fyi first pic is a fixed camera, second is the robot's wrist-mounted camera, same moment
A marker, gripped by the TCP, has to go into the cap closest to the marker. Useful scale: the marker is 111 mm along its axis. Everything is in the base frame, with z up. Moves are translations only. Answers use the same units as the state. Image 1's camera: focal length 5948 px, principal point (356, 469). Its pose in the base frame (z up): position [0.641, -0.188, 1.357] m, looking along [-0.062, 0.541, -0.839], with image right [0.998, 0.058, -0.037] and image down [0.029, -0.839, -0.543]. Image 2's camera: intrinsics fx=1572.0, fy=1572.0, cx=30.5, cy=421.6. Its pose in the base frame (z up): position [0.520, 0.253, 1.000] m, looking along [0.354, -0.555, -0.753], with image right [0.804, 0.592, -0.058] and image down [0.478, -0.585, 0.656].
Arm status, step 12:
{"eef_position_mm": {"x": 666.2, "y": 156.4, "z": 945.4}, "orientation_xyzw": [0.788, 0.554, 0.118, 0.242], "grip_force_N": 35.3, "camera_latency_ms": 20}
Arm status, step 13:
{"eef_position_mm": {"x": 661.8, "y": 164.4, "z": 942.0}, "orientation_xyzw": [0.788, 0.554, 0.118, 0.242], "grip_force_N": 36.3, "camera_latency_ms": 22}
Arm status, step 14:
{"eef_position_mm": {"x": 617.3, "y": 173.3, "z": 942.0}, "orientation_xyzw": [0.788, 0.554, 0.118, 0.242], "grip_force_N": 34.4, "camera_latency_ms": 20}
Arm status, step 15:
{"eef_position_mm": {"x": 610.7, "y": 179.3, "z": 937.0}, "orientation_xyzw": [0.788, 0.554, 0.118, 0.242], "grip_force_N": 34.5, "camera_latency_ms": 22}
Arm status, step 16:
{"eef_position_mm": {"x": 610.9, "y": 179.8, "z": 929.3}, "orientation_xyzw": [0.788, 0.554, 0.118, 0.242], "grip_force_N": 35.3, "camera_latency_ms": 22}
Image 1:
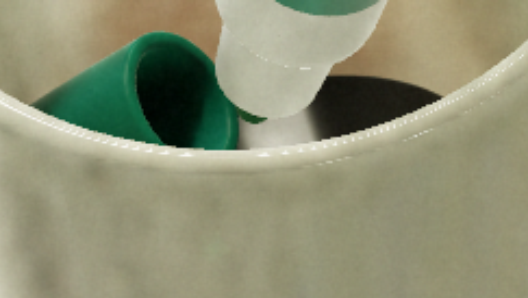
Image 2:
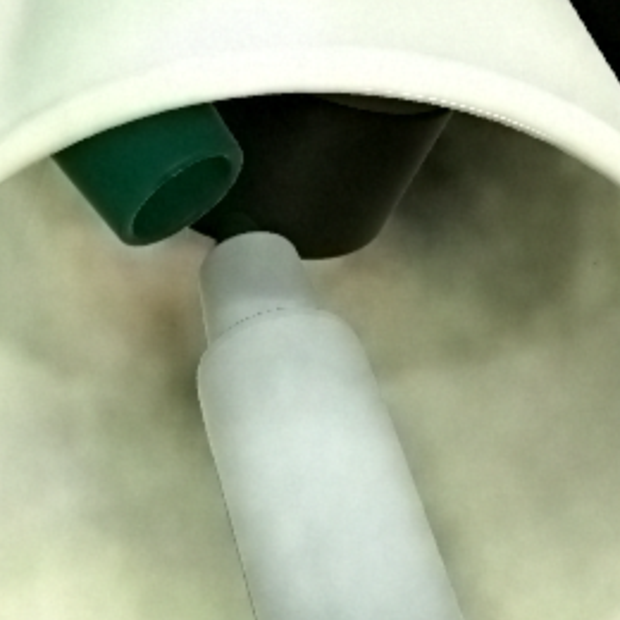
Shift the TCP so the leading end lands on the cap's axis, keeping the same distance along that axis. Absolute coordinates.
{"x": 606.2, "y": 179.5, "z": 933.6}
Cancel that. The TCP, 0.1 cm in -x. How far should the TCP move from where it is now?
{"x": -1.0, "y": 0.0, "z": 0.0}
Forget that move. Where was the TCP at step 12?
{"x": 666.2, "y": 156.4, "z": 945.4}
